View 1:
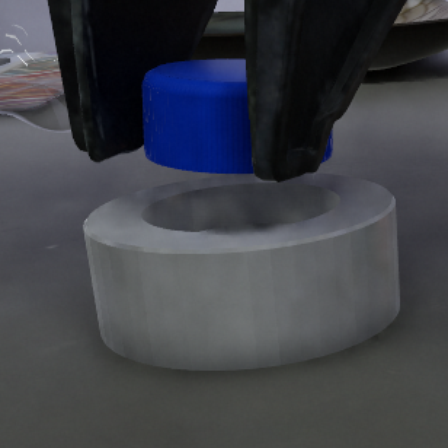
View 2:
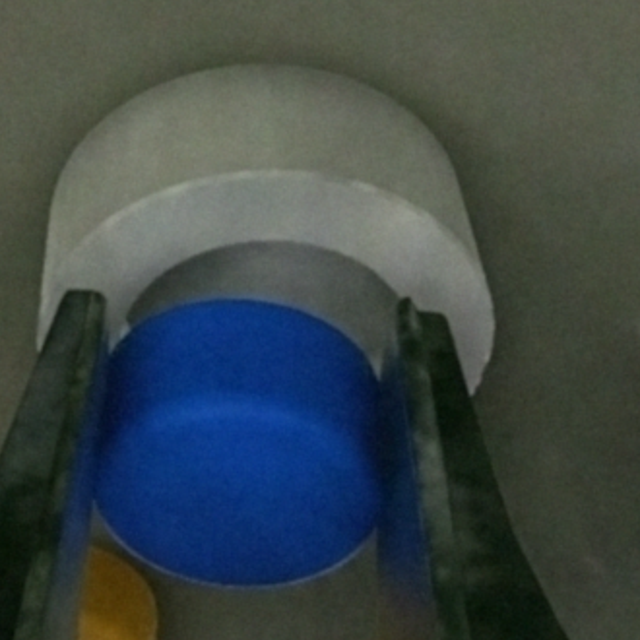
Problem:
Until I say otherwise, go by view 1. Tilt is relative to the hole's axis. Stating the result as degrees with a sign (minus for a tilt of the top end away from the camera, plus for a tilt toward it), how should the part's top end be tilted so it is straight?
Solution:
-1.8°
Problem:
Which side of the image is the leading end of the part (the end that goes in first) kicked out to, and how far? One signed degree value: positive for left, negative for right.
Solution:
4.1°
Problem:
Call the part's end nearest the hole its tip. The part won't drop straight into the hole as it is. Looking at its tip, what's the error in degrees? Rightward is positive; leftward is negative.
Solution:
-4.1°
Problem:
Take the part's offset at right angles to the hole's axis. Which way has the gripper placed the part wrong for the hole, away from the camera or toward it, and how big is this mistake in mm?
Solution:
Toward the camera, 5 mm.
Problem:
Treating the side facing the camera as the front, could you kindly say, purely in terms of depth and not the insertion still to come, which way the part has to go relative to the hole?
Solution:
Toward the back
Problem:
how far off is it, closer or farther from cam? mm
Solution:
closer, 5 mm
